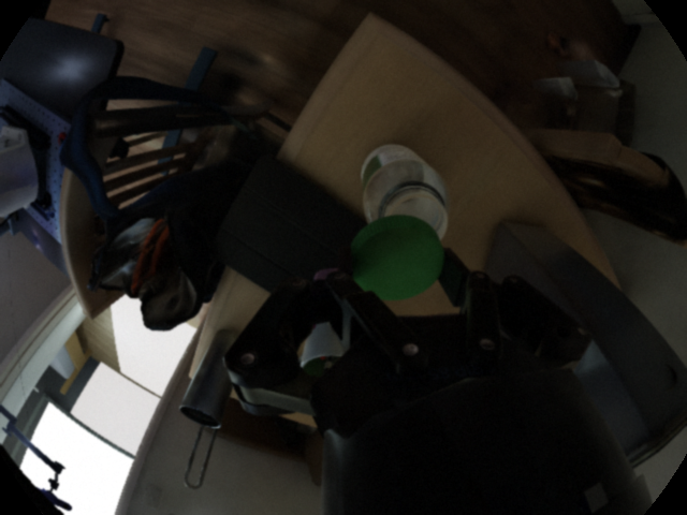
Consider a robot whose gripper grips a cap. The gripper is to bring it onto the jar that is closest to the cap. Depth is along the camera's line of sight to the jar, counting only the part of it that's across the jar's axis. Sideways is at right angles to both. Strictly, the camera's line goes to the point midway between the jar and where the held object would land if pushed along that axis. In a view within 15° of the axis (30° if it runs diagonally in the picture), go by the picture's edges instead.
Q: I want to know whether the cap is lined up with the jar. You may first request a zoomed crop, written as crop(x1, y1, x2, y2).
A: crop(290, 110, 520, 340)
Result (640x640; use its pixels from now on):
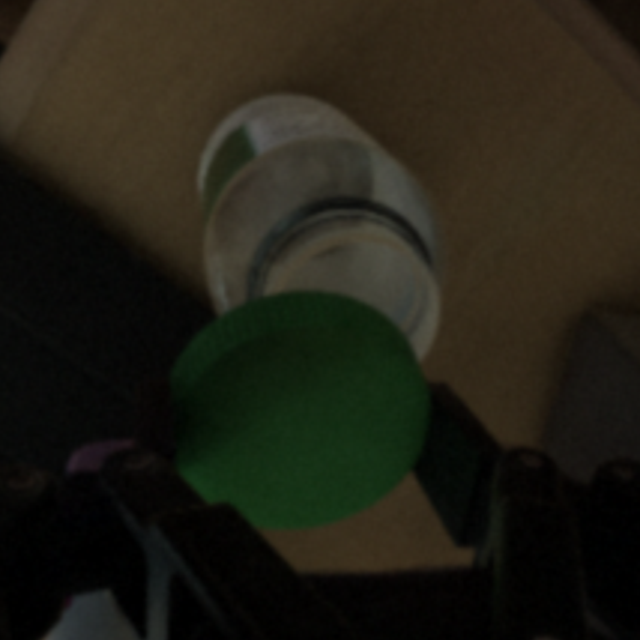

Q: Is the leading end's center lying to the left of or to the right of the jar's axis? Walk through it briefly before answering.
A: Leading end at [295, 405], jar at [356, 321]
Gap along the axis ≈ 36.0 mm
Pushed straight on, it lands at [278, 336]
Its miss has a component of 78.6 px to the left
Scale that way ≈ 3.69 px/mm
Offset = 78.6 / 3.69 = 21.3 mm
Answer: Left

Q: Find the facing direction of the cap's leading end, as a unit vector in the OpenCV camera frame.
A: [0.01, -0.61, 0.79]

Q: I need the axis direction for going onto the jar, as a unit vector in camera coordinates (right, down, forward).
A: [0.04, -0.52, 0.85]

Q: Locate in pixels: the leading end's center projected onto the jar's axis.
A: [387, 388]

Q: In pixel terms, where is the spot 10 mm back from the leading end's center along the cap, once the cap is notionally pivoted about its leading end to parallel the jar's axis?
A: [301, 429]
